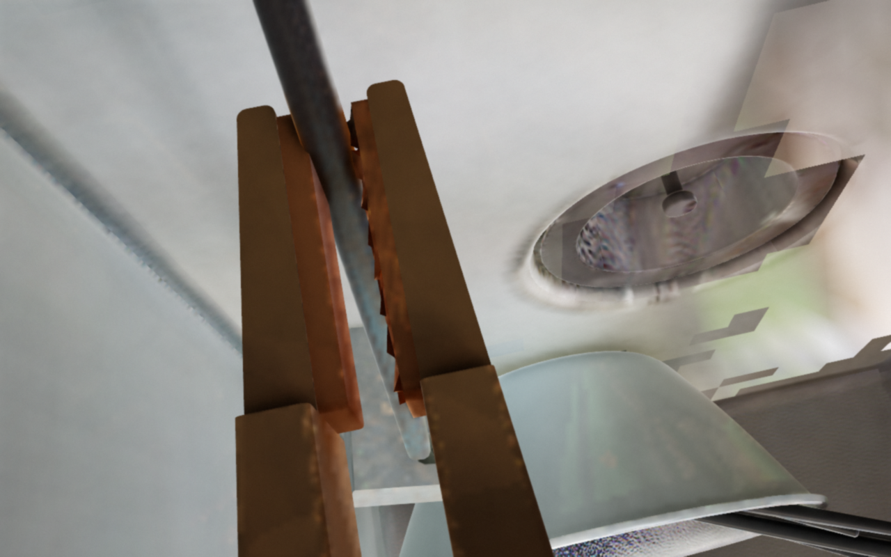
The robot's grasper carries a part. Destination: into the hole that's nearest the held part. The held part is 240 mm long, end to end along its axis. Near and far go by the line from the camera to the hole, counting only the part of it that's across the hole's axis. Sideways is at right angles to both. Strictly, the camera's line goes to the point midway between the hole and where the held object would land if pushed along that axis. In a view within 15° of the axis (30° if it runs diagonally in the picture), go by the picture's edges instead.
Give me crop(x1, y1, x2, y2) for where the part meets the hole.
crop(350, 390, 480, 520)
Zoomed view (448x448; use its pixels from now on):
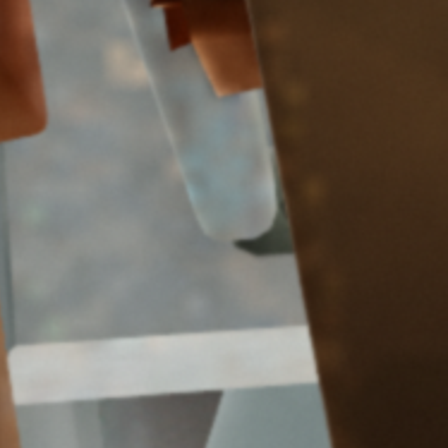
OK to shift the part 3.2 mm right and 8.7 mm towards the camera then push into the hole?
Not yet. That move goes the wrong way. Swing the part's rear end 8° right and 10° away from the camera, pivoting on its leading end. Move the part 3.2 mm right and 8.7 mm away from the camera. Then push it straight in.
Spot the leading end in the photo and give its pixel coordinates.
(236, 198)
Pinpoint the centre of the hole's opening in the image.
(272, 200)
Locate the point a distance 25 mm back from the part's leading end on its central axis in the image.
(219, 142)
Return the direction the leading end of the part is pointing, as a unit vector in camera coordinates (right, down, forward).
[0.03, 0.37, 0.93]
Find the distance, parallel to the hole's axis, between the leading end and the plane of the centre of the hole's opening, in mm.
22.2 mm
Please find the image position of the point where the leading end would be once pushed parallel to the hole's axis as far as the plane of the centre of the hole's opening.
(204, 258)
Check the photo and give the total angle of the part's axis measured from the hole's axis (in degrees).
12
